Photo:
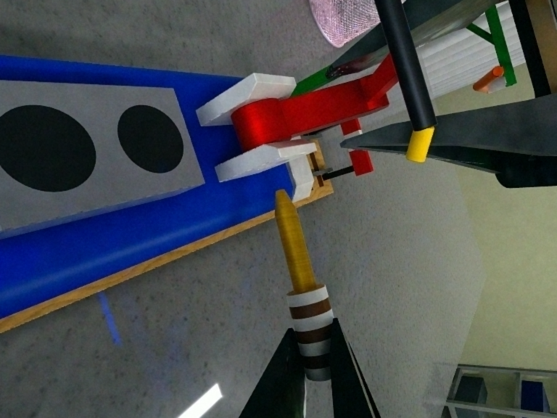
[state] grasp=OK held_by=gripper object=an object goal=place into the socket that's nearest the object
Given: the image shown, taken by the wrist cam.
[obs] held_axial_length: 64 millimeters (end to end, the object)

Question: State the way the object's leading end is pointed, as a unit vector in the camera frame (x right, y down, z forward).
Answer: [-0.25, -0.96, 0.12]
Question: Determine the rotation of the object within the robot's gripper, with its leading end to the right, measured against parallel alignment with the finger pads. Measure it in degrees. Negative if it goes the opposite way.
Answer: -0.1
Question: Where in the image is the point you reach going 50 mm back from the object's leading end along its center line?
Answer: (316, 331)
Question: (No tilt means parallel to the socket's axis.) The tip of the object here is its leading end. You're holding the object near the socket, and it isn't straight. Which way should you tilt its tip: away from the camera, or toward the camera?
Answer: toward
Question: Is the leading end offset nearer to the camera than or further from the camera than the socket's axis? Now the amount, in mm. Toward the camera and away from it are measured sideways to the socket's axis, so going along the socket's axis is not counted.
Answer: Can't tell exactly from this view: somewhere between 13.0 mm nearer and 11.0 mm further. I'd look again from closer, or from another side.
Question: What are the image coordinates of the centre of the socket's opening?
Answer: (273, 164)
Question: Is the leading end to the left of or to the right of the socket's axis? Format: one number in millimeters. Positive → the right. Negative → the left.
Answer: -0.6
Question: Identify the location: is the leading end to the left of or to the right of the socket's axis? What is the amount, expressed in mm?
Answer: Left, 0.6 mm
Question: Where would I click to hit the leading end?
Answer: (280, 190)
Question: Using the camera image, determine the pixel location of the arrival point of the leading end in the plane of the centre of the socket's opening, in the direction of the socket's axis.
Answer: (272, 164)
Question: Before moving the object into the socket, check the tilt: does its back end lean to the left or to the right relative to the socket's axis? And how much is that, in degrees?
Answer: Left, 2.4°
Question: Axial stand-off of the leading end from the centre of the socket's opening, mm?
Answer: 9.5 mm
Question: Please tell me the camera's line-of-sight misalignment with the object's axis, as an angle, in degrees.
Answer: 80.4°
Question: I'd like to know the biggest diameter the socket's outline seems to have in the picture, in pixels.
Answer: 29 px
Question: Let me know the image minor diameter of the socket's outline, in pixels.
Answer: 2 px
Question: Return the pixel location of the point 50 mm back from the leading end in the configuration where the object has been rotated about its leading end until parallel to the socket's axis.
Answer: (319, 321)
